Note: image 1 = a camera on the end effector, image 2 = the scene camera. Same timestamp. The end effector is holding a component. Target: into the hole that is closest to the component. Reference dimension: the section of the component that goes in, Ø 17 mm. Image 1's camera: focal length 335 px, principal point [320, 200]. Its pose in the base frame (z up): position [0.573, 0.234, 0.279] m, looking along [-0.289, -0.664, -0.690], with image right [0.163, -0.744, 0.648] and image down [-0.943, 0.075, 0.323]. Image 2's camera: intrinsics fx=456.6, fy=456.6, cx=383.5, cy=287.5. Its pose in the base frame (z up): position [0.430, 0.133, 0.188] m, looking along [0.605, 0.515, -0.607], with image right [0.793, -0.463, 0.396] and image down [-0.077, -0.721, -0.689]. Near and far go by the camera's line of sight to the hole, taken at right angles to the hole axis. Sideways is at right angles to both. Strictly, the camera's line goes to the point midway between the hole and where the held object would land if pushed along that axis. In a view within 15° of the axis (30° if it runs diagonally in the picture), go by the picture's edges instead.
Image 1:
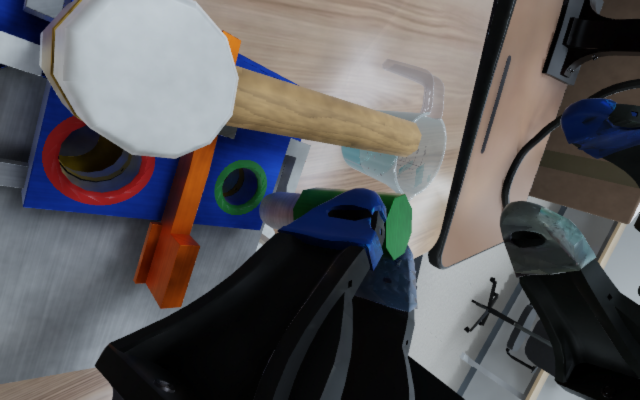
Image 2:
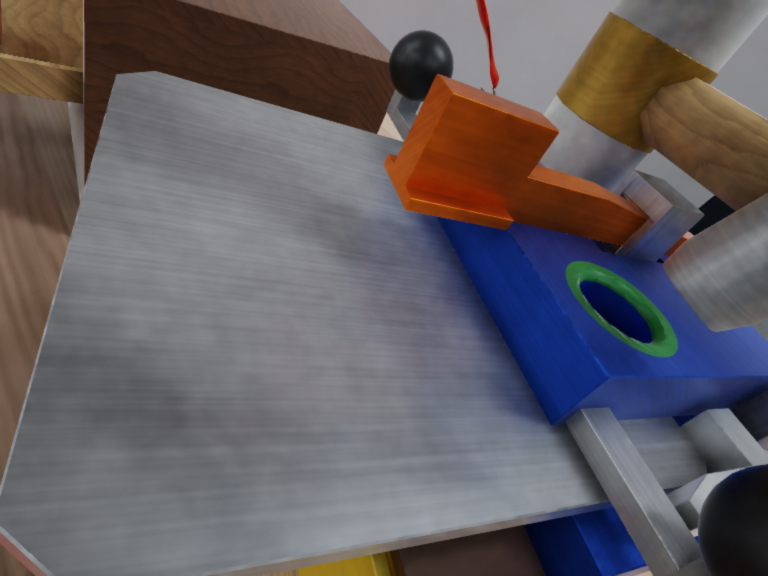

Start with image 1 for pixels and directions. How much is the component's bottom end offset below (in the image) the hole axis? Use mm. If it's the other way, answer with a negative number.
1.5
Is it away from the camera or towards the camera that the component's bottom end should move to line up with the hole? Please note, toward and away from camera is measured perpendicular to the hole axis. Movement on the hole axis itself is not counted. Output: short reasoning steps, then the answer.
Image 1: leading end at [270, 209], hole at [242, 188]
Image 2: leading end at [687, 297], hole at [620, 305]
Let g be the gap along the axis, d the offset away from image 1's camera, and s the offset downward in image 1
s ≈ 1.5 mm
In image 1 it looks 15.9 mm out along the axis: 0.56 g + 0.83 d - 0.01 s = 15.9
In image 2 it looks 8.4 mm out along the axis: 0.93 g - 0.27 d - 0.27 s = 8.4
Solving: g = 12.6 mm, d = 10.7 mm
So: Towards
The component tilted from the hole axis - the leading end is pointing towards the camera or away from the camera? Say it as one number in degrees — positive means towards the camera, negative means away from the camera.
3
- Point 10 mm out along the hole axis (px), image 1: [253, 194]
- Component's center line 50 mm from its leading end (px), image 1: [366, 222]
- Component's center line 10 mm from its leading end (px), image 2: [749, 265]
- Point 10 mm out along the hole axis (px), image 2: [656, 271]
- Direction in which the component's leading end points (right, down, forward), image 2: [-0.65, 0.53, 0.54]
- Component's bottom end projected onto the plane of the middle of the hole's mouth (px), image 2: [635, 341]
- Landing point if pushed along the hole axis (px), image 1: [256, 200]
